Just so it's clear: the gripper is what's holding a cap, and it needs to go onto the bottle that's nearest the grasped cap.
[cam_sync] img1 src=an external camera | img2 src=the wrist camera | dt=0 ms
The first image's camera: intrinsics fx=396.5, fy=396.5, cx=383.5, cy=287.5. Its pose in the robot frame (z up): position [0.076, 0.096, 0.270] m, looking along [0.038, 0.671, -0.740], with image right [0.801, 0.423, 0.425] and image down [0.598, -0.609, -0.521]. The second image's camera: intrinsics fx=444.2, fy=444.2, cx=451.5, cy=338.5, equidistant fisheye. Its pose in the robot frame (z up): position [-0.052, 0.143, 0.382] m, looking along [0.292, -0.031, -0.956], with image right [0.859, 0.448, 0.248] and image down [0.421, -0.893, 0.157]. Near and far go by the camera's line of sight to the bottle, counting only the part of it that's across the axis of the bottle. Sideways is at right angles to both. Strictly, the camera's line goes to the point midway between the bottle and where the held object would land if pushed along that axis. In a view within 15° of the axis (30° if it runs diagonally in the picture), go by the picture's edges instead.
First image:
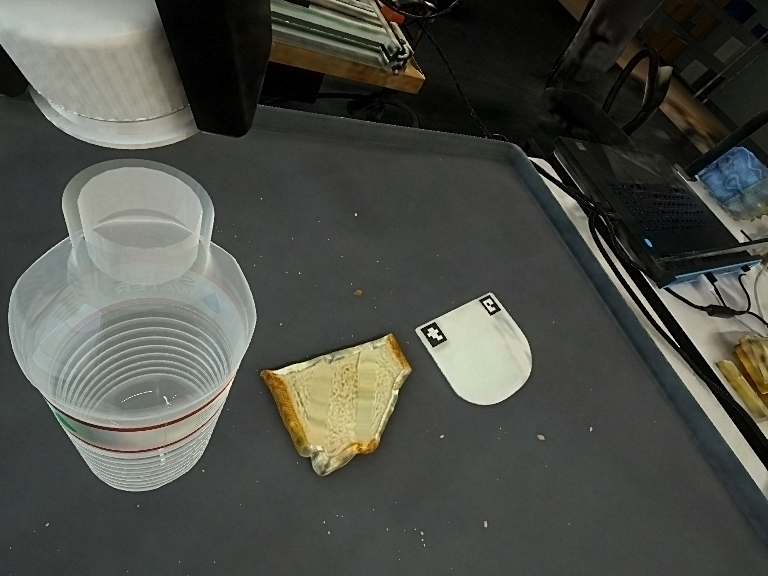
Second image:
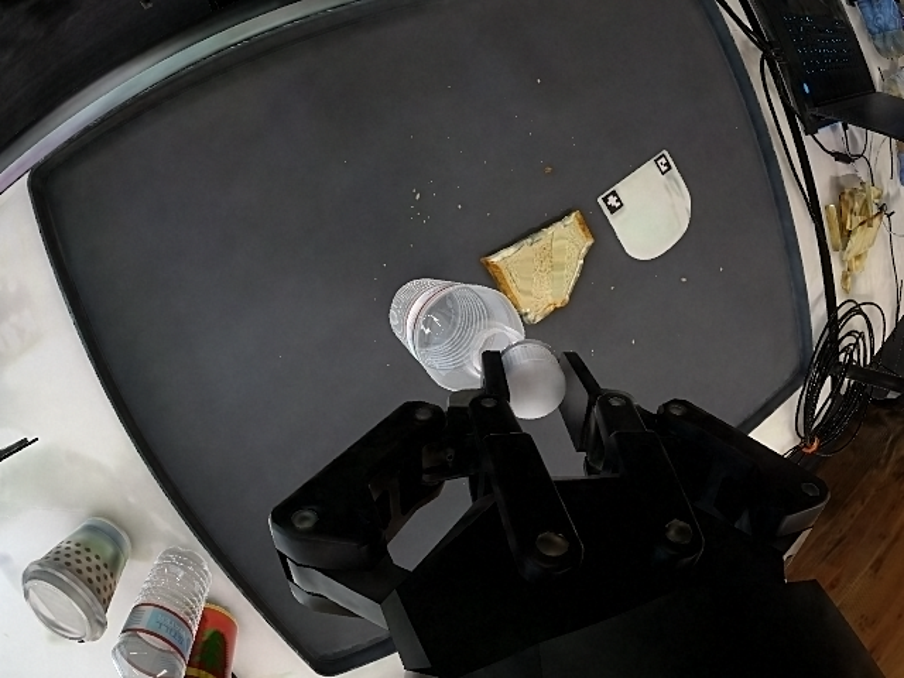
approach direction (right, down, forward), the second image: [-0.25, -0.16, 0.96]
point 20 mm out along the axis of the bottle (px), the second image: (518, 365)
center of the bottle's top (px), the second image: (501, 356)
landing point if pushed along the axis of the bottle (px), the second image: (500, 356)
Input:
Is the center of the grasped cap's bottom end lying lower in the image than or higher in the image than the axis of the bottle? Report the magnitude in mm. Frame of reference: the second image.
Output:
lower, 0.2 mm
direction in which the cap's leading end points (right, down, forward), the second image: [0.00, -0.38, 0.92]
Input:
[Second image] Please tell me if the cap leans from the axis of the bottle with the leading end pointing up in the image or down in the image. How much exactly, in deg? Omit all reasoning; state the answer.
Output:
up, 18°
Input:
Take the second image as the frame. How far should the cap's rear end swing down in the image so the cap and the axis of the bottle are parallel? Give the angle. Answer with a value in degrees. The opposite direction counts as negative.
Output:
-18
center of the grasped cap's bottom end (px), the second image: (526, 370)
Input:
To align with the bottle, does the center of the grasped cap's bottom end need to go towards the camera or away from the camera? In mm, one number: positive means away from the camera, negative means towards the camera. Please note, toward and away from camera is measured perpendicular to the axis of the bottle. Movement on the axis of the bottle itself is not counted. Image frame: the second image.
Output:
0.1
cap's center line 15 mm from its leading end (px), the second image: (532, 389)
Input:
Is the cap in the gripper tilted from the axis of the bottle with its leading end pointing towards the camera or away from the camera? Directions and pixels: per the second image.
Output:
away
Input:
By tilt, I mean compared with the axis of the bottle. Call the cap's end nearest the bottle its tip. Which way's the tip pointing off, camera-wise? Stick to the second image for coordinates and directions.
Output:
Away from the camera.
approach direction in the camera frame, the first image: [-0.42, 0.52, 0.74]
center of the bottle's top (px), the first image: (144, 205)
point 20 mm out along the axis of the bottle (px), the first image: (141, 126)
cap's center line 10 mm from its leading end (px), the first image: (109, 14)
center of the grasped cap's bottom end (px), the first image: (138, 79)
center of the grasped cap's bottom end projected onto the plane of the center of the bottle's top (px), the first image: (143, 206)
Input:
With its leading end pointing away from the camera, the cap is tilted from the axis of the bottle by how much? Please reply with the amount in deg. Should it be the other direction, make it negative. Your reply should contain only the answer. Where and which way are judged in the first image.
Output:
8
